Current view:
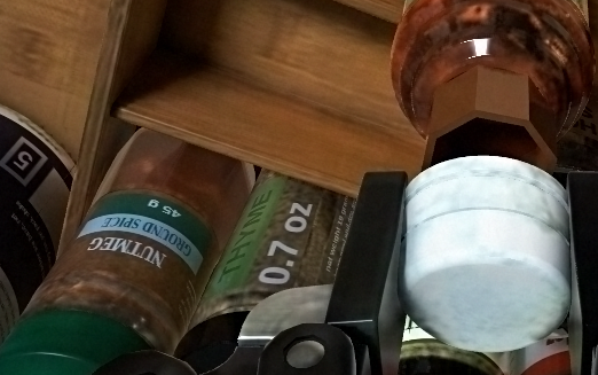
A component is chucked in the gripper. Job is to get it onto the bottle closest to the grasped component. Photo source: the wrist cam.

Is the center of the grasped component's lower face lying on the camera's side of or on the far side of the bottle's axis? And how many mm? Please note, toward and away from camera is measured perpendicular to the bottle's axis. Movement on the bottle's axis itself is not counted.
far side, 4.0 mm

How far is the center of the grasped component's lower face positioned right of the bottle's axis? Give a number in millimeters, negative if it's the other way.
+0.2

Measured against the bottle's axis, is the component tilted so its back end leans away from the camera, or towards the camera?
away

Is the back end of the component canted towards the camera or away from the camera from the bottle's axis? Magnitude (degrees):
away, 13°

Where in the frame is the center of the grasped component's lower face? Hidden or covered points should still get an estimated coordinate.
(487, 211)

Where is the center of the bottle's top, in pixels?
(487, 168)

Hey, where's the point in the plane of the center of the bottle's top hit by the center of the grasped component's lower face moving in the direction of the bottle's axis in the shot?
(488, 187)

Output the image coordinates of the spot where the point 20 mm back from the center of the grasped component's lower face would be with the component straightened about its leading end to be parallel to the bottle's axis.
(483, 291)
